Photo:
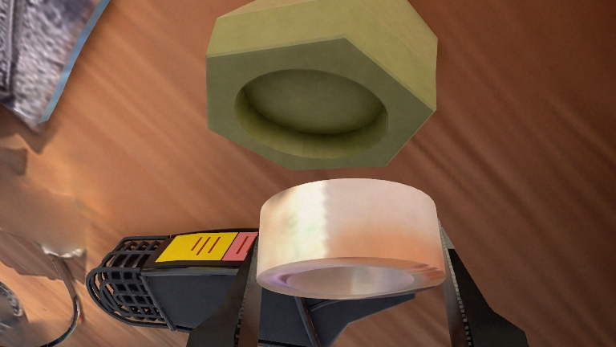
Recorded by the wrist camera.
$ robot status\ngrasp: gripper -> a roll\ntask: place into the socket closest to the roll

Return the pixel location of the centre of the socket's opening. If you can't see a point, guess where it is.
(310, 121)
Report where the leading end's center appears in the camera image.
(346, 216)
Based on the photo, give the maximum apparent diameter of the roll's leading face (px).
175 px
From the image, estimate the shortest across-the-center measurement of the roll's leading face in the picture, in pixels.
64 px
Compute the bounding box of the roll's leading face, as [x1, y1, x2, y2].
[260, 178, 435, 242]
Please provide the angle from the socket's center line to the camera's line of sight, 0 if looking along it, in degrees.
57°
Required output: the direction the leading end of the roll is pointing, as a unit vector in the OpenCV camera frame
[0.01, -0.89, 0.46]
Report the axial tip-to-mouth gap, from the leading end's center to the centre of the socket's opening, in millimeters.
32 mm
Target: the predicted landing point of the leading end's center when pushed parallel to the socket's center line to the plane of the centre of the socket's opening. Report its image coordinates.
(354, 123)
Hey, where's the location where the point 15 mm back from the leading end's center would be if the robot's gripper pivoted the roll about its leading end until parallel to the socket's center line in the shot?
(342, 268)
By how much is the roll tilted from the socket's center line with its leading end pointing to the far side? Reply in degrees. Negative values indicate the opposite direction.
1
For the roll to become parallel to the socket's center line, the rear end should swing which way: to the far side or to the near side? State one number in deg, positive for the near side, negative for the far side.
-1
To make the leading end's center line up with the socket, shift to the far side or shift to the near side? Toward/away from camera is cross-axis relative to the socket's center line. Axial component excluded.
far side
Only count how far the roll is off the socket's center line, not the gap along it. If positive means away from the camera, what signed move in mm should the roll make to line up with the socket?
+2 mm
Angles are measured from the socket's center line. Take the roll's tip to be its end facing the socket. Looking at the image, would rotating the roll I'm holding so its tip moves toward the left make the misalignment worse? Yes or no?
Yes
